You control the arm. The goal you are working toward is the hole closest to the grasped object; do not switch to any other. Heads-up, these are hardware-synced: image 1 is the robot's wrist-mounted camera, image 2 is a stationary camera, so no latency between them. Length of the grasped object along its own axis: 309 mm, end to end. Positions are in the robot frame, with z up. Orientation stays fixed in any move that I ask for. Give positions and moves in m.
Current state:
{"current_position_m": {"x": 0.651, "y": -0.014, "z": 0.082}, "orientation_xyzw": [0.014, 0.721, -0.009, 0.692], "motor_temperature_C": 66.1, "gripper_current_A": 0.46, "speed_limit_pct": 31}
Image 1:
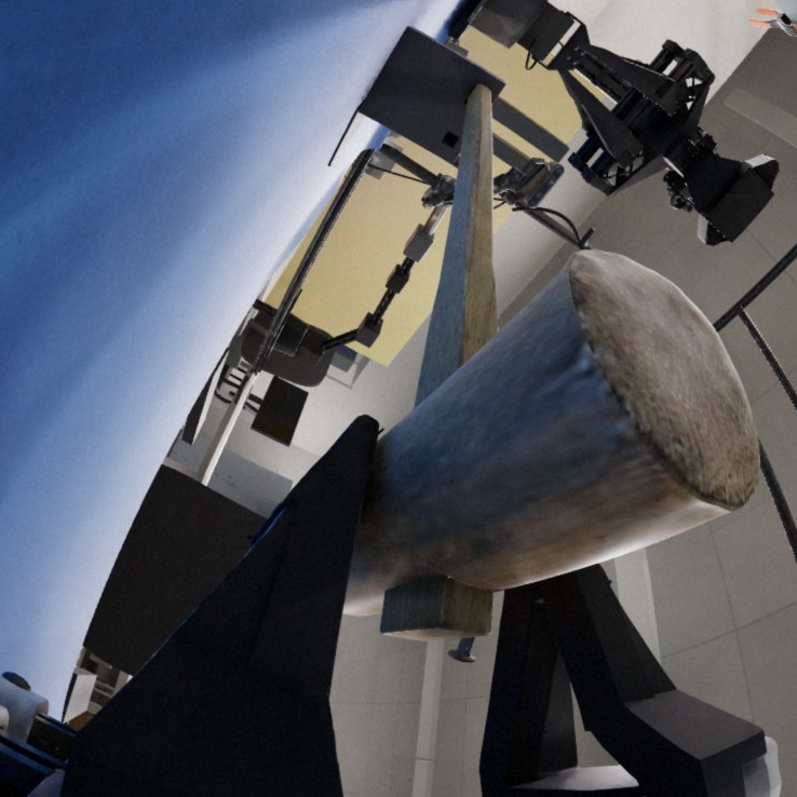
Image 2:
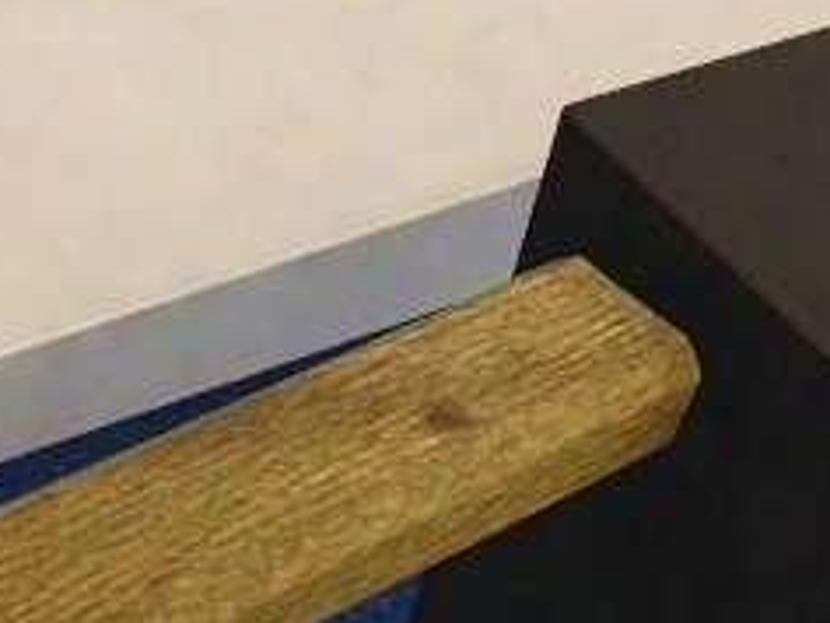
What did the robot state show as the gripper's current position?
{"x": 0.651, "y": -0.014, "z": 0.082}
